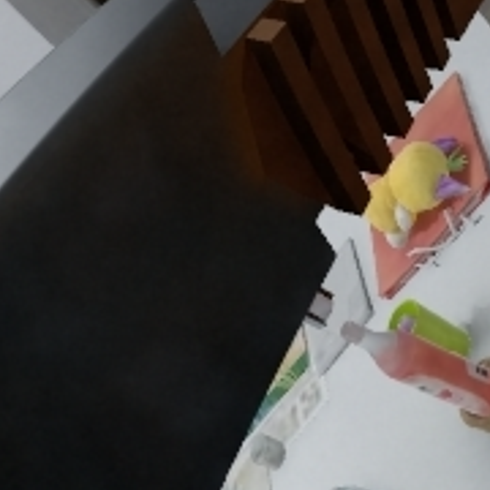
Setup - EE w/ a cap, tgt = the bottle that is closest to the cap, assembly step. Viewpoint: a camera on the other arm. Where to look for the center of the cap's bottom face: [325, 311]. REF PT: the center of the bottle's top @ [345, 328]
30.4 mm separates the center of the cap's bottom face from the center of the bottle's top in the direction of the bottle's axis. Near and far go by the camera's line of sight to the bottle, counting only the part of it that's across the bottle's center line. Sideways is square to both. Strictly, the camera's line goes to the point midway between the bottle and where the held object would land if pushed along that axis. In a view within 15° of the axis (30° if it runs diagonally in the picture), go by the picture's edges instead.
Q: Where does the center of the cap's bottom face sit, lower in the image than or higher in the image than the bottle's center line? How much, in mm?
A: Hard to tell from this view: somewhere between 15 mm higher and 1 mm higher. I'd look again from closer, or from another side.
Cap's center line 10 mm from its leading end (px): [317, 306]
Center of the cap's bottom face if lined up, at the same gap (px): [322, 316]
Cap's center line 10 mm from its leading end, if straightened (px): [317, 306]
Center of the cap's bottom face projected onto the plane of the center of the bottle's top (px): [348, 323]
